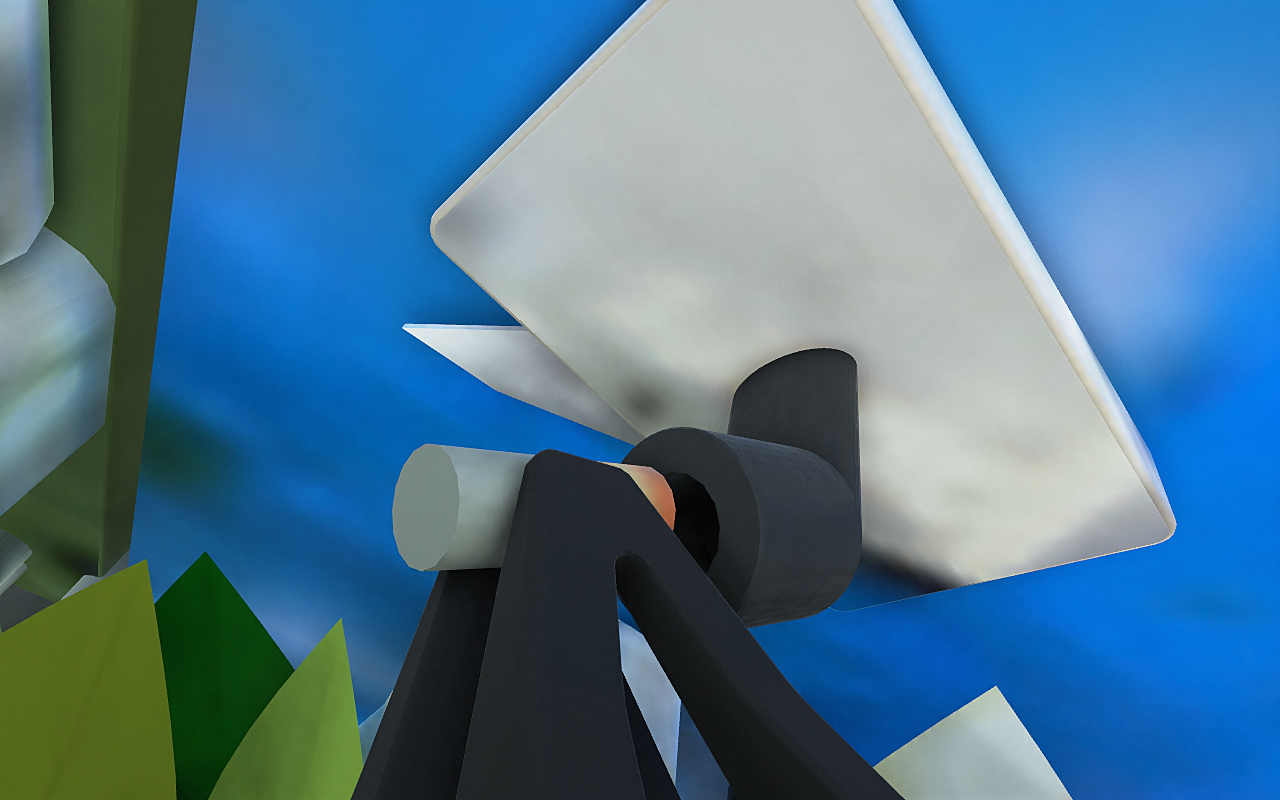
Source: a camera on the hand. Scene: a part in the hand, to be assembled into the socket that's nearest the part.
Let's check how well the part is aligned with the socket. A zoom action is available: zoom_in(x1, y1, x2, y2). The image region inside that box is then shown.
zoom_in(290, 220, 870, 800)
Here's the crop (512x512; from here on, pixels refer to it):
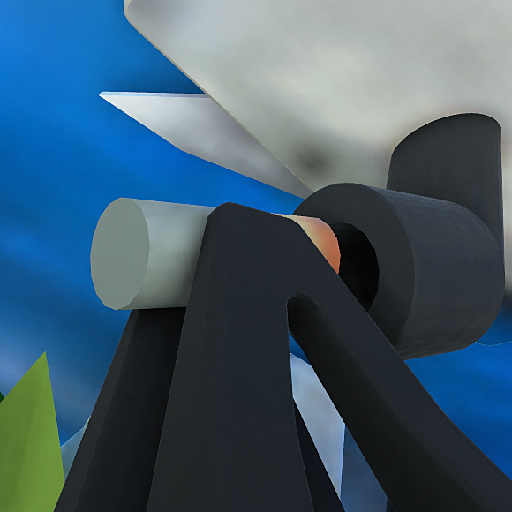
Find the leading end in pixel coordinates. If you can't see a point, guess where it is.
(308, 258)
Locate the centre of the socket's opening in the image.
(337, 273)
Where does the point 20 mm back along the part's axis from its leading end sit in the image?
(215, 255)
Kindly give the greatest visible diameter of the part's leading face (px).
83
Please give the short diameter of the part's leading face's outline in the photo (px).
60
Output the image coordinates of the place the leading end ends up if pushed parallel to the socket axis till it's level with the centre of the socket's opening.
(352, 259)
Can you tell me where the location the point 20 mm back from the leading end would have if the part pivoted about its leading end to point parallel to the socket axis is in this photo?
(215, 254)
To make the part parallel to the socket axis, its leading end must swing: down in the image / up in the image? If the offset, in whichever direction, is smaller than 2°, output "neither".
neither
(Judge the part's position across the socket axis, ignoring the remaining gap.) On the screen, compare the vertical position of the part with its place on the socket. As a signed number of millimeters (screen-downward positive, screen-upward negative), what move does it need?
+3 mm
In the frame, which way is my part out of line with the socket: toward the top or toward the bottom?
top
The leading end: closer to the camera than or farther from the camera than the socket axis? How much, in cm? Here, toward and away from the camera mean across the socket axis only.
0.4 cm closer
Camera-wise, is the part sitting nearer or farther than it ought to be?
nearer
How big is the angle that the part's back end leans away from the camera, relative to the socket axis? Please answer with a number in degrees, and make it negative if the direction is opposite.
0
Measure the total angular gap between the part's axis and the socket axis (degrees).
0
